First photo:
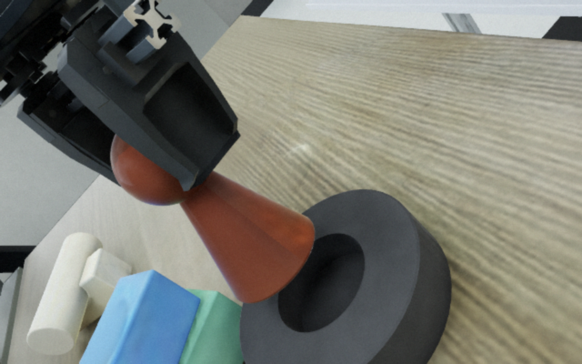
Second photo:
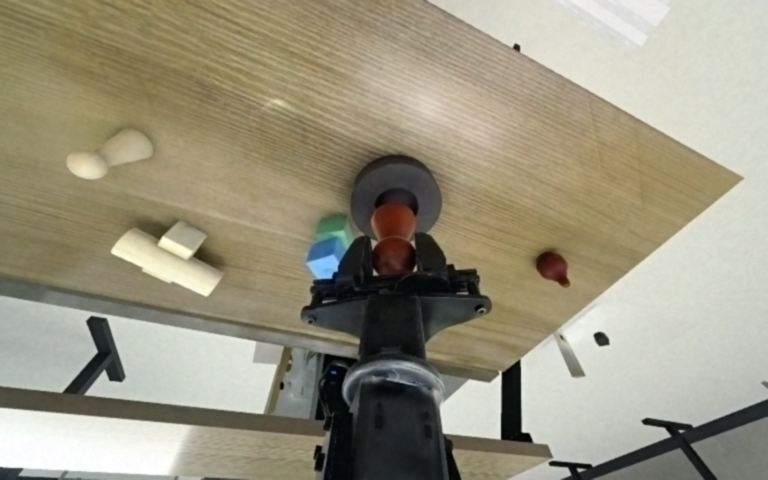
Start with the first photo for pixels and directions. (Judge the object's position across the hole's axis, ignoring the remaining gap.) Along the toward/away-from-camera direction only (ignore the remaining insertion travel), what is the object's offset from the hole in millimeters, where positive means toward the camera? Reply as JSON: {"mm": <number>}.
{"mm": -3}
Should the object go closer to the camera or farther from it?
Closer
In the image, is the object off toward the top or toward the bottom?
Bottom
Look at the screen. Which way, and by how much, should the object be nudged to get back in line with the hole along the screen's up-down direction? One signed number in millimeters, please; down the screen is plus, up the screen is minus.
-4 mm
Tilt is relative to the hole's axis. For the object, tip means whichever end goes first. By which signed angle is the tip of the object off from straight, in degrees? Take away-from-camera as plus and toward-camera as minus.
-5°
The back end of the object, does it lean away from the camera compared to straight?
Yes
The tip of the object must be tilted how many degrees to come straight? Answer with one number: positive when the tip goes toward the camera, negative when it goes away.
-5°
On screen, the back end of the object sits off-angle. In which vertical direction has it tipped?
Up
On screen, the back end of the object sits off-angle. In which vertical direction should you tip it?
Down
